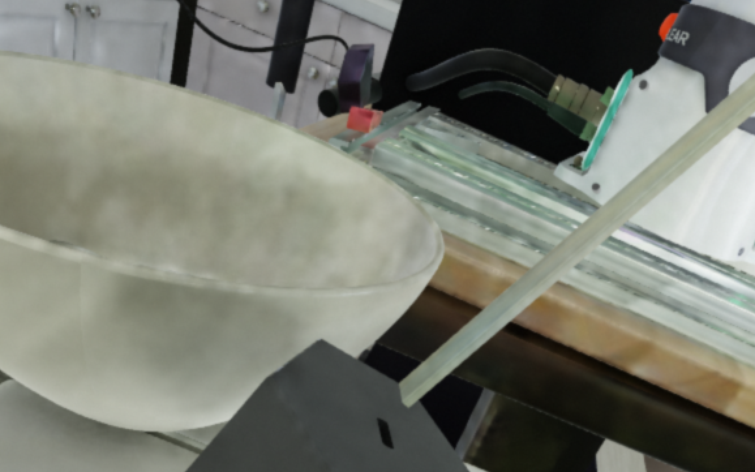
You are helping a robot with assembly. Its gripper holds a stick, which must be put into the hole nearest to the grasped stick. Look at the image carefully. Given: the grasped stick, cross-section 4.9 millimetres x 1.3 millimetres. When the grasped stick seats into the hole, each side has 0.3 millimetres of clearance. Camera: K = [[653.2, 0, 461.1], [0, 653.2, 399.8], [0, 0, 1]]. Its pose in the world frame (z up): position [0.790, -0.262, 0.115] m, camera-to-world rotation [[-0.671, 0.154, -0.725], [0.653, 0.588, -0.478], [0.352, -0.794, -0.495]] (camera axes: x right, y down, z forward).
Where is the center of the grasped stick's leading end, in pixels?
(404,395)
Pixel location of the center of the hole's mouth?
(385,432)
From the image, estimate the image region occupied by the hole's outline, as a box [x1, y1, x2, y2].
[376, 416, 394, 449]
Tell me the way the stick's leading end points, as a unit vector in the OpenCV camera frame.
[-0.74, 0.62, 0.26]
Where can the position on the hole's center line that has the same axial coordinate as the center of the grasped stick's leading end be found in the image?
(416,401)
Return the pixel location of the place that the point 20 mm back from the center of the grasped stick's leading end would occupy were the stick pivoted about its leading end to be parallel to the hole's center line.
(512,284)
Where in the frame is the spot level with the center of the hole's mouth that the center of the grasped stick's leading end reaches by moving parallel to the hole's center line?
(372,427)
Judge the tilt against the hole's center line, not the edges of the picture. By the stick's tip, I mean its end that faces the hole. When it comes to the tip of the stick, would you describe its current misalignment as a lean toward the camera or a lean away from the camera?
Toward
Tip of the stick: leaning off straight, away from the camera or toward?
Toward
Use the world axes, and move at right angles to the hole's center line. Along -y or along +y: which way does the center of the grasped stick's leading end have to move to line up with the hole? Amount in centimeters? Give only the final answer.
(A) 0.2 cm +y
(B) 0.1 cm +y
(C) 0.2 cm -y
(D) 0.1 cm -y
B
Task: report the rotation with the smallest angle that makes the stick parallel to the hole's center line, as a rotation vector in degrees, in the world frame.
[2, 6, -1]
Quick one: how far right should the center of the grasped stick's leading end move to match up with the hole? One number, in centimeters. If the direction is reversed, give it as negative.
0.2
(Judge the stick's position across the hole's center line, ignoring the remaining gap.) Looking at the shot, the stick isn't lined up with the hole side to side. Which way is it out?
Left
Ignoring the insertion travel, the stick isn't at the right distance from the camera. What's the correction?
Move it farther from the camera.
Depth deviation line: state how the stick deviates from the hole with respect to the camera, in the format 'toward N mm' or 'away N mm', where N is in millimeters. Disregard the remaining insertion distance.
toward 2 mm
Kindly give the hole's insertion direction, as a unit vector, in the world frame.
[0.31, -0.22, -0.93]
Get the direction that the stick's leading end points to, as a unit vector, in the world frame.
[0.40, -0.25, -0.88]
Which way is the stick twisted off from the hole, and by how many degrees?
Clockwise, 8°
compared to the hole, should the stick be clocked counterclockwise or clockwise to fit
counterclockwise
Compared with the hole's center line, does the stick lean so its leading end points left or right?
Left
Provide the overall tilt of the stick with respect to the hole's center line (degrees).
6°
